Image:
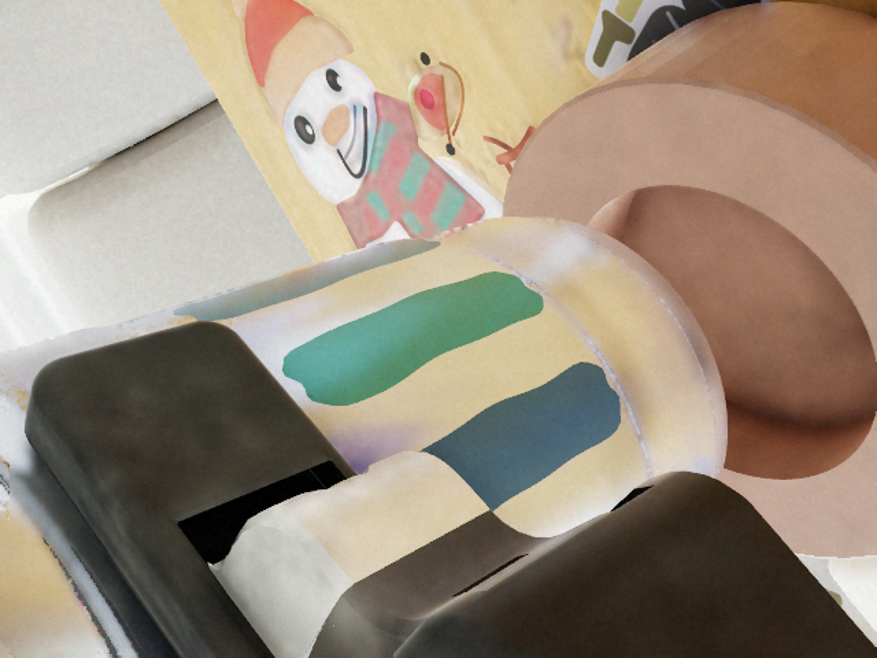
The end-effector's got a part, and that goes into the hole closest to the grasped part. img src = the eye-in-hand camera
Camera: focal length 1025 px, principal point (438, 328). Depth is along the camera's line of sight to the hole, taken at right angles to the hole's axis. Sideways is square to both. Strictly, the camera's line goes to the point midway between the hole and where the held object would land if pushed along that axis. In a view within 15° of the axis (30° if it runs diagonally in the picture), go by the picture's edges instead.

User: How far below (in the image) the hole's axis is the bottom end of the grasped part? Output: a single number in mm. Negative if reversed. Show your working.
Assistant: Leading end at (567, 387), hole at (710, 340)
Gap along the axis ≈ 39.3 mm
Pushed straight in, it lands at (685, 282)
Its miss has a component of 59.2 px toward the top of the picture
Scale that way ≈ 4.88 px/mm
Offset = 59.2 / 4.88 = 12.1 mm
So: -12.1
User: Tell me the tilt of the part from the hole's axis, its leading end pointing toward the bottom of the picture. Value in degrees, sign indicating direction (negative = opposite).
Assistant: 6
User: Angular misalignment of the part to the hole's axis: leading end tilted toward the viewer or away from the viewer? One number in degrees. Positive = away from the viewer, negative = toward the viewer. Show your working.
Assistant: If it were straight, the part would be seen about 55° from end-on
It's seen about 42° from end-on
Its back end leans 55 - 42 = 13° toward the viewer, so its leading end points away from the viewer
So: 13
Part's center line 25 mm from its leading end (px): (483, 439)
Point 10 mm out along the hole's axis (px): (683, 365)
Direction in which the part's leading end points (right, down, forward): [0.66, -0.32, 0.68]
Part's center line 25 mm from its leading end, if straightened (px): (479, 466)
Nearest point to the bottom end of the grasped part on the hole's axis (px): (597, 448)
